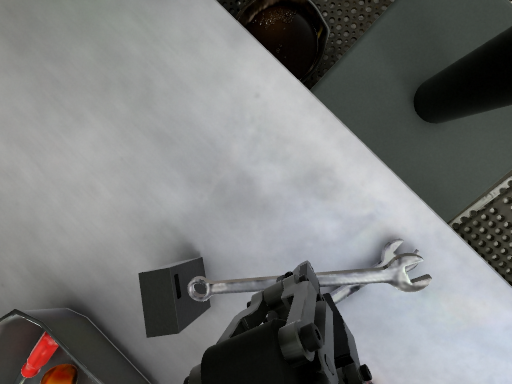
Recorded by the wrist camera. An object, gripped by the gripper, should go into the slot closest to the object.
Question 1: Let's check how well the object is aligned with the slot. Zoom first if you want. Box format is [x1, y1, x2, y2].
[130, 234, 280, 384]
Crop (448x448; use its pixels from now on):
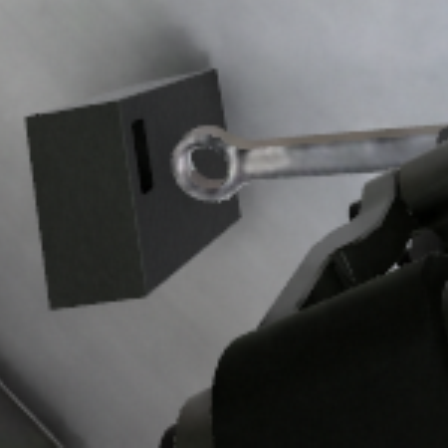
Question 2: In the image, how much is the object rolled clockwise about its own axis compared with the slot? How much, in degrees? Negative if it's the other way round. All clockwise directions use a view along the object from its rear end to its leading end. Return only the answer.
-18
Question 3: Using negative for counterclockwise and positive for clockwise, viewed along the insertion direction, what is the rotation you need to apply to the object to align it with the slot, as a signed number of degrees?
+18°
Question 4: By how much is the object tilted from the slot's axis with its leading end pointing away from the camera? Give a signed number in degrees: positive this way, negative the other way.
0
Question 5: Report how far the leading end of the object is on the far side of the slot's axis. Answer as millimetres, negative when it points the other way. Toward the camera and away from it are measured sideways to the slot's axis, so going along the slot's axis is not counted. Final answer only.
-10
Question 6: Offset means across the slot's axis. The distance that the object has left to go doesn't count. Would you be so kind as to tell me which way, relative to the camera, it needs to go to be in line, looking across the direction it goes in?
Away from the camera
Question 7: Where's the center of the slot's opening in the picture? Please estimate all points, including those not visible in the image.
[142, 155]
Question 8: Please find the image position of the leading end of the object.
[175, 166]
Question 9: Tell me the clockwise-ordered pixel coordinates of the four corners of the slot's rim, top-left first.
[130, 122], [143, 117], [154, 188], [141, 195]
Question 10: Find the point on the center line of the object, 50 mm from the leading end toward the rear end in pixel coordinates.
[365, 151]
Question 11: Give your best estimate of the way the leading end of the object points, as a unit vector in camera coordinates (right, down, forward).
[-0.97, 0.14, 0.21]
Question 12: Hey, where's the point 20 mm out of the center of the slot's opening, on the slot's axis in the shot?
[210, 143]
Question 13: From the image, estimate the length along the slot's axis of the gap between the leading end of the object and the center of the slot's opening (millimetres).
15 mm
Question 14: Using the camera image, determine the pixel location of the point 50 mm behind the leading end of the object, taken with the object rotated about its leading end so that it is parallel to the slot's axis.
[363, 134]
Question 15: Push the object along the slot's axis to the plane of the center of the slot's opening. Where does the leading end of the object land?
[124, 174]
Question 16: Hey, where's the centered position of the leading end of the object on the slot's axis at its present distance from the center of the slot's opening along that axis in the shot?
[191, 147]
